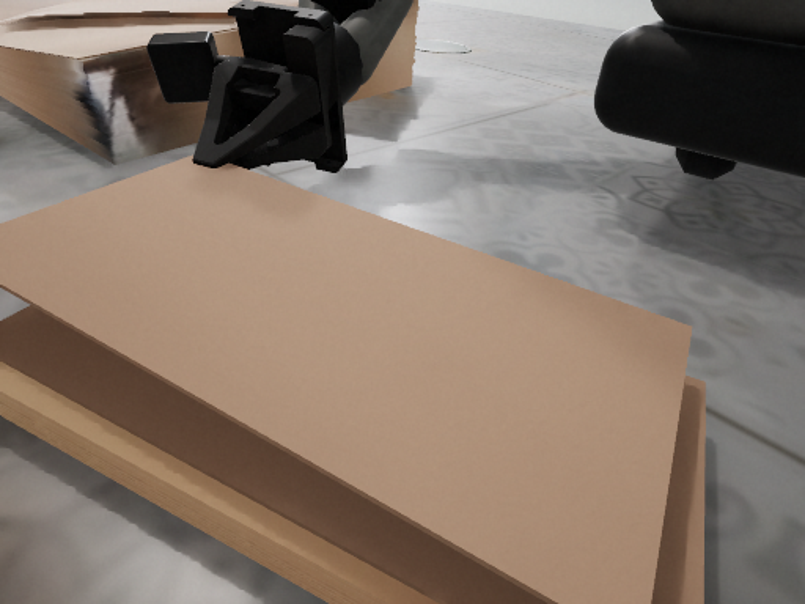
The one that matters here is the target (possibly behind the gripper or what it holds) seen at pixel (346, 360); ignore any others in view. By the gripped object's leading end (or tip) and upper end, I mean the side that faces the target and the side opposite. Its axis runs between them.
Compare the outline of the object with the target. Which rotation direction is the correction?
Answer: Counterclockwise
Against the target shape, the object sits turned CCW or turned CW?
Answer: CW
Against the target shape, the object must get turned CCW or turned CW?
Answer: CCW
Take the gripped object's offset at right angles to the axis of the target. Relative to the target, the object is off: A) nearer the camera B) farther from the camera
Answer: B
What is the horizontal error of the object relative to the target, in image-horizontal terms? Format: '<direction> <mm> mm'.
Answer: left 10.8 mm
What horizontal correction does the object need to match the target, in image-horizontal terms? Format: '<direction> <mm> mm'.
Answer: right 10.8 mm
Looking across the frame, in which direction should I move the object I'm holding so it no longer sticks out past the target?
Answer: To the right.
